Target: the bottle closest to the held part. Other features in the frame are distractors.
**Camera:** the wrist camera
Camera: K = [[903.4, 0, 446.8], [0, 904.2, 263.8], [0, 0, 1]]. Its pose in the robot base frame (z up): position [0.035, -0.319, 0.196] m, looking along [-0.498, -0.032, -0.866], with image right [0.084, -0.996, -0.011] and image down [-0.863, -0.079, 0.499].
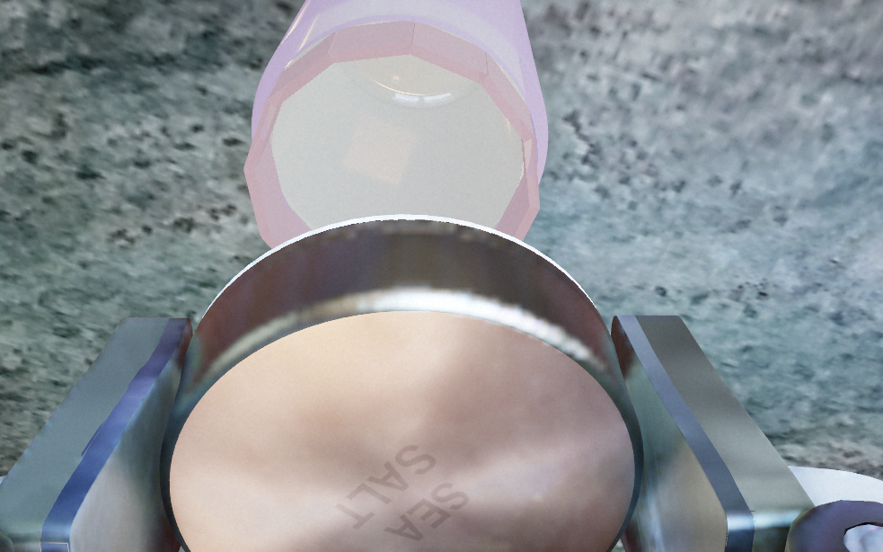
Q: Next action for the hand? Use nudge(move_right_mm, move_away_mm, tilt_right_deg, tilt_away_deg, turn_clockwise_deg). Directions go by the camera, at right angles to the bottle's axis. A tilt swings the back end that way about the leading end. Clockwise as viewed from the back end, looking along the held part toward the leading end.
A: nudge(-4.0, -8.7, -4, -2, 0)
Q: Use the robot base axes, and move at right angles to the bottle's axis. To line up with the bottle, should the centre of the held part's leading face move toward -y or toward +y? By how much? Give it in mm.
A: +y, 3.6 mm
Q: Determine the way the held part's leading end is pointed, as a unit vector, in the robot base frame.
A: [0.04, 0.07, -1.00]
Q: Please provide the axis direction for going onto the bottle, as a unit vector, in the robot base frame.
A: [0.00, 0.00, -1.00]
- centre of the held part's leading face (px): (403, 399)
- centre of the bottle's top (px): (393, 188)
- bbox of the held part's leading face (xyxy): [185, 211, 615, 544]
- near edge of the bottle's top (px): (408, 43)
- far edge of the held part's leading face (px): (384, 544)
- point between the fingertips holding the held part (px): (403, 382)
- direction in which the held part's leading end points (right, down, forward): [-0.06, -0.53, 0.84]
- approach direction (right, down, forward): [0.01, -0.50, 0.87]
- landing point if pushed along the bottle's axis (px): (416, 249)
